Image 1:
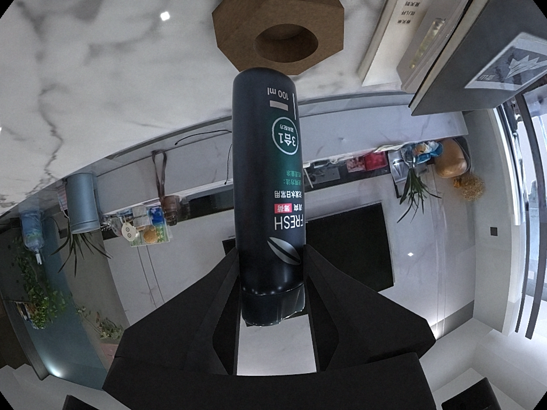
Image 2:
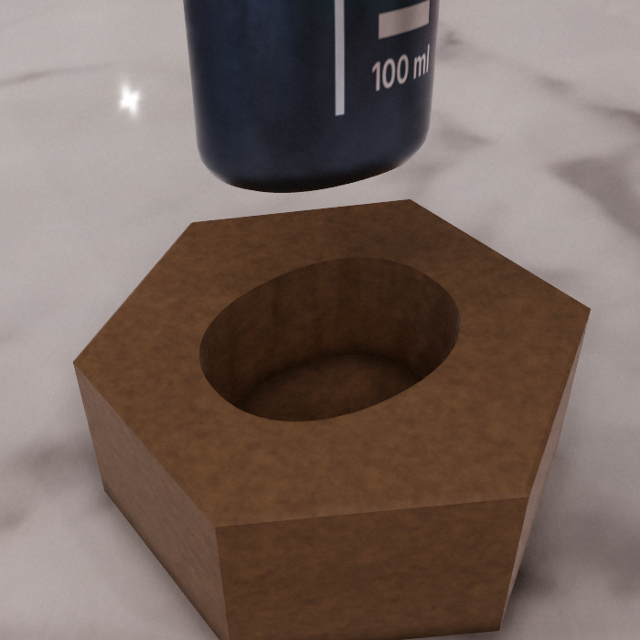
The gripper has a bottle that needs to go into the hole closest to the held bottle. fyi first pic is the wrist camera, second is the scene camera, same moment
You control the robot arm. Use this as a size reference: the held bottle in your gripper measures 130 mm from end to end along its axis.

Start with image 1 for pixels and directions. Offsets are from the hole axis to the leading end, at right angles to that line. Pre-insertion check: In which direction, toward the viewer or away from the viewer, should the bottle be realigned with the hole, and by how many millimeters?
Toward the viewer, 1.3 mm
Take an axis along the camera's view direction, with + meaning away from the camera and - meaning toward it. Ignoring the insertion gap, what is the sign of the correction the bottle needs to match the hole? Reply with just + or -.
-
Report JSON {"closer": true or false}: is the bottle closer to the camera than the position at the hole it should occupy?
{"closer": false}
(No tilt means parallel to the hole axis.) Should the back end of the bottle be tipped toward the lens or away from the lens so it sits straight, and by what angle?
Away from the lens, 2°
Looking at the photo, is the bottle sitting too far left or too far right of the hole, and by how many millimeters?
Too far left, 18.6 mm
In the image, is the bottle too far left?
Yes
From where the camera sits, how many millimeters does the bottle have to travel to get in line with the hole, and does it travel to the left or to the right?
18.6 mm, to the right
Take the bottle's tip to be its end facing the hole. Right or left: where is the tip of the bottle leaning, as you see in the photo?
right
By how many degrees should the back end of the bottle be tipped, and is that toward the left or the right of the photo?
10°, toward the right.
